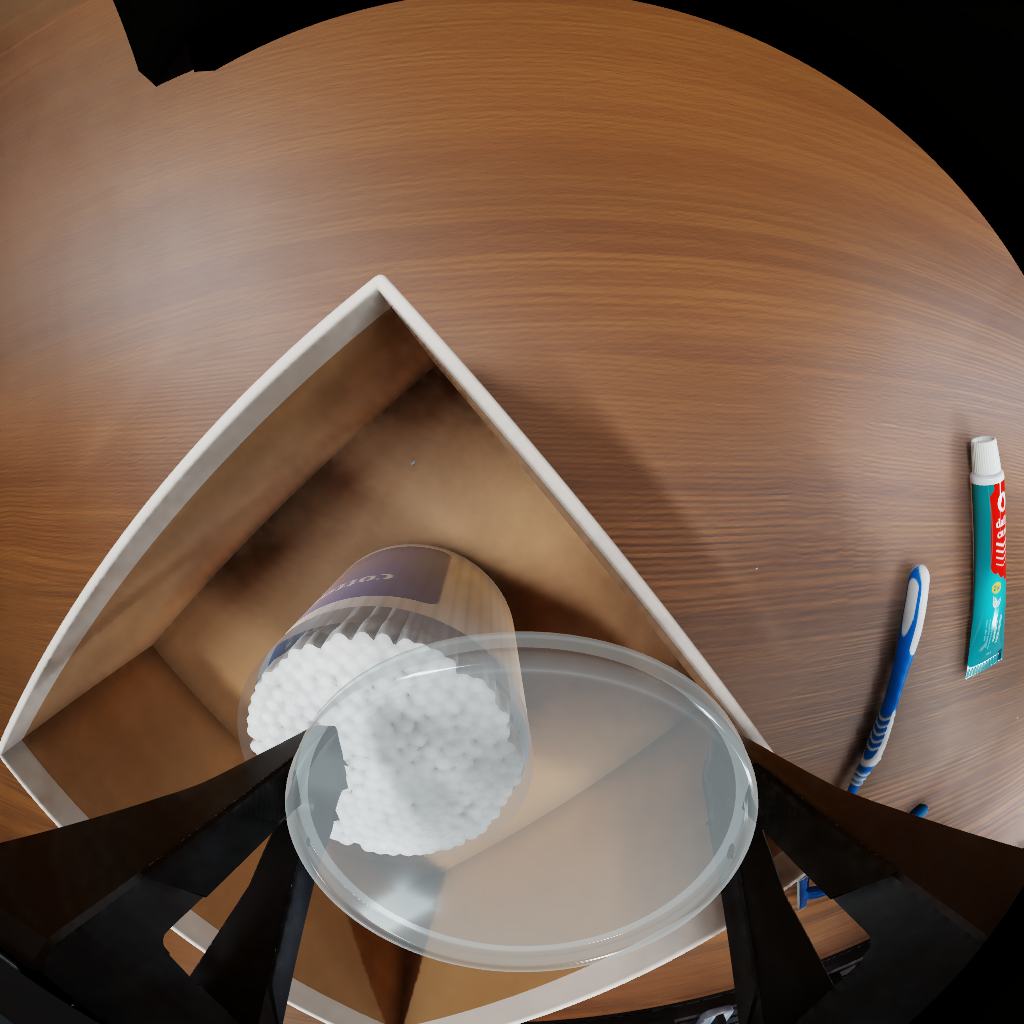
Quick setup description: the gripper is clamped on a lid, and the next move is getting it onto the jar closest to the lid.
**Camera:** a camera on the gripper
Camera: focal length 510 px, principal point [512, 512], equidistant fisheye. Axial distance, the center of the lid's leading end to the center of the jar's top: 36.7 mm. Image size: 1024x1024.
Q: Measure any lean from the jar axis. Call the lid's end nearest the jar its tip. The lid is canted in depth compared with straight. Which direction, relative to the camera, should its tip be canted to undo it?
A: Away from the camera
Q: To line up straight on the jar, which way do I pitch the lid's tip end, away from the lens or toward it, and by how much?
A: Away from the lens, 2°
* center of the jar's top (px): [378, 762]
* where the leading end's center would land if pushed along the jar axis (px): [511, 727]
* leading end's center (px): [521, 838]
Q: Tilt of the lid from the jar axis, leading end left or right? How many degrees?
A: right, 4 degrees
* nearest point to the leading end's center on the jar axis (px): [347, 871]
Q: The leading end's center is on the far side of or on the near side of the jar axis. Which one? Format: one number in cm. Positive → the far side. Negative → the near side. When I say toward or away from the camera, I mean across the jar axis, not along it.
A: -1.58
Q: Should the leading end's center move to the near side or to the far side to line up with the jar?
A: far side
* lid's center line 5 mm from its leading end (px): [521, 858]
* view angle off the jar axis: 39 degrees
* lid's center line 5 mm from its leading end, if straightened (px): [523, 858]
